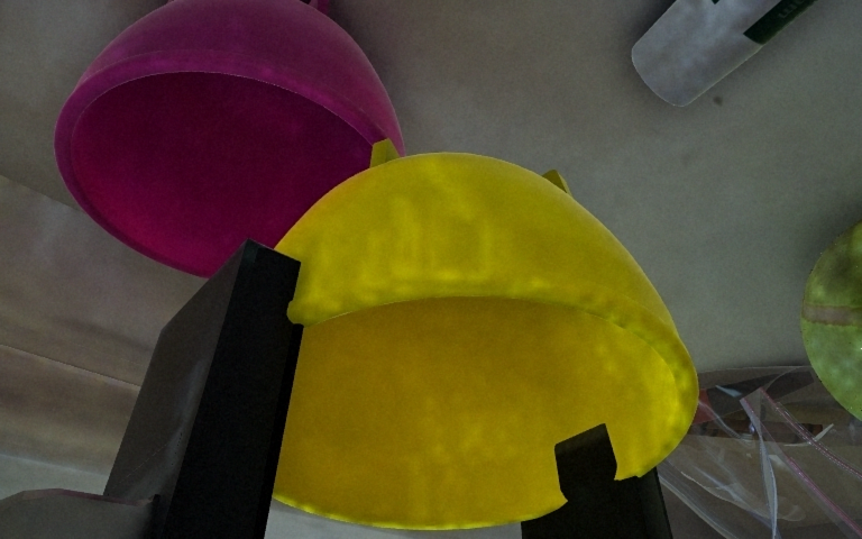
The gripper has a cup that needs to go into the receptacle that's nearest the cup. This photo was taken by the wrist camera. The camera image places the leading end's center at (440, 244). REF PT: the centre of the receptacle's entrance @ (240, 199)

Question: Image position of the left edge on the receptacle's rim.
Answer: (73, 180)

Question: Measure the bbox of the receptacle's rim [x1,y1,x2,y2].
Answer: [68, 73, 395, 283]

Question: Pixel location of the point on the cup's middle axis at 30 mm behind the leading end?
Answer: (449, 409)

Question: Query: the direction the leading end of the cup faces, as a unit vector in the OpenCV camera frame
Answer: [-0.03, -0.73, 0.68]

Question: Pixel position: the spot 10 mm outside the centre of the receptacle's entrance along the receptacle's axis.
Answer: (230, 246)

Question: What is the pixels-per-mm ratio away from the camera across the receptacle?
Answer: 3.7

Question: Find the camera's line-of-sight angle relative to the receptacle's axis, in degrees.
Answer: 52 degrees

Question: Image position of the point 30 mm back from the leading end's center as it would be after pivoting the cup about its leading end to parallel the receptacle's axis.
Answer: (442, 425)

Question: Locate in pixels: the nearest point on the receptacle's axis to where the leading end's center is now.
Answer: (228, 255)

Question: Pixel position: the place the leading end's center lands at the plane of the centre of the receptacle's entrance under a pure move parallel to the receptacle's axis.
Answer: (439, 188)

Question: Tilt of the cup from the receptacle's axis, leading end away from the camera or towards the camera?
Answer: away

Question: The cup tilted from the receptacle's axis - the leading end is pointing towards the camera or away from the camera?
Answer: away

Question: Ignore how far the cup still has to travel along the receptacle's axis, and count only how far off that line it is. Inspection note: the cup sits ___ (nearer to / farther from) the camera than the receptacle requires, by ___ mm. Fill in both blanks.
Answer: Nearer to, 9.2 mm

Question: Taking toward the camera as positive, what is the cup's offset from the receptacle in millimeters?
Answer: 9.2 mm

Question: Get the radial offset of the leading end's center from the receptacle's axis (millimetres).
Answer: 34.9 mm
